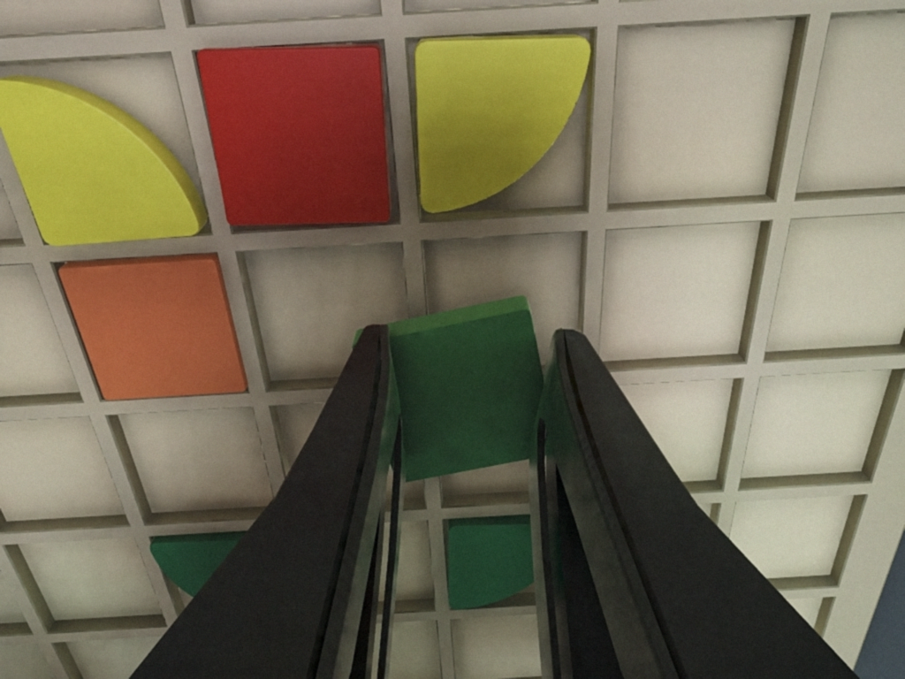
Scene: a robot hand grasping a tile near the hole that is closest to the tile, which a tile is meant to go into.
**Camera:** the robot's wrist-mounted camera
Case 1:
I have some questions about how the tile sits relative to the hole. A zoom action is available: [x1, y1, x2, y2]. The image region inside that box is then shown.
[170, 159, 690, 679]
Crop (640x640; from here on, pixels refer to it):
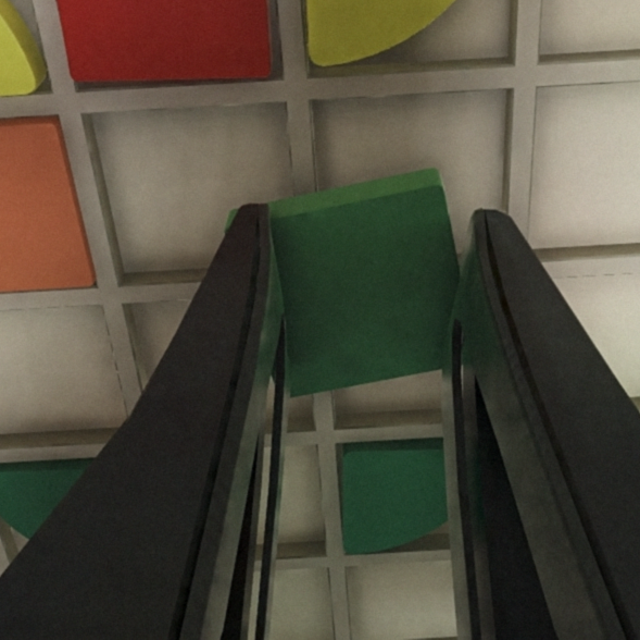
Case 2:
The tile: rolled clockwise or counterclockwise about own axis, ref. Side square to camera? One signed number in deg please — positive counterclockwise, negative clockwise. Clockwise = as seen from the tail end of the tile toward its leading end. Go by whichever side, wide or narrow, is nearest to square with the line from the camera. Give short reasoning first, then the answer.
Across its leading end, its midline runs from (254, 297) to (455, 257)
Square to the camera, that would run from (251, 283) to (456, 272)
So it's rolled about 10° counterclockwise
Answer: 10
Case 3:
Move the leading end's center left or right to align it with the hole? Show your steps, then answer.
Leading end at (354, 277), hole at (412, 186)
Gap along the axis ≈ 16.3 mm
Pushed straight in, it lands at (349, 215)
Its miss has a component of 66.2 px left
Scale that way ≈ 7.21 px/mm
Offset = 66.2 / 7.21 = 9.2 mm
Answer: Right
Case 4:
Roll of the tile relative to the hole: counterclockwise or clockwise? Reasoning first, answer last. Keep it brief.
Across its leading end, its midline runs from (254, 297) to (455, 257)
Matched to the hole, that would run from (251, 283) to (456, 272)
So it's rolled about 9° counterclockwise
Answer: Counterclockwise
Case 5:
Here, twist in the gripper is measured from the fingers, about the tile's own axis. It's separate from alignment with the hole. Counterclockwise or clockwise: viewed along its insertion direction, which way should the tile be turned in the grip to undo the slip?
It should be turned clockwise in the grip.
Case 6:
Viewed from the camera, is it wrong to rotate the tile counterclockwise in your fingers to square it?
Yes
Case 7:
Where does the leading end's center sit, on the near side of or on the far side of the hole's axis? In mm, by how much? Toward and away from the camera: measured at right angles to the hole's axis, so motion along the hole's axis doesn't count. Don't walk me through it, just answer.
Far side, 3.1 mm
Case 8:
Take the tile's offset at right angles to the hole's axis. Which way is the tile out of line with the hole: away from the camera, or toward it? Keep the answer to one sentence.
It is out of line away from the camera.
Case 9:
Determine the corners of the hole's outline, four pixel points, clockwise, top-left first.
(309, 100), (512, 88), (504, 263), (322, 274)
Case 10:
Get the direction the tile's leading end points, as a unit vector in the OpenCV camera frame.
[-0.02, -0.46, 0.89]
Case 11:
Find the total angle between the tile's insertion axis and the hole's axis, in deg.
1°
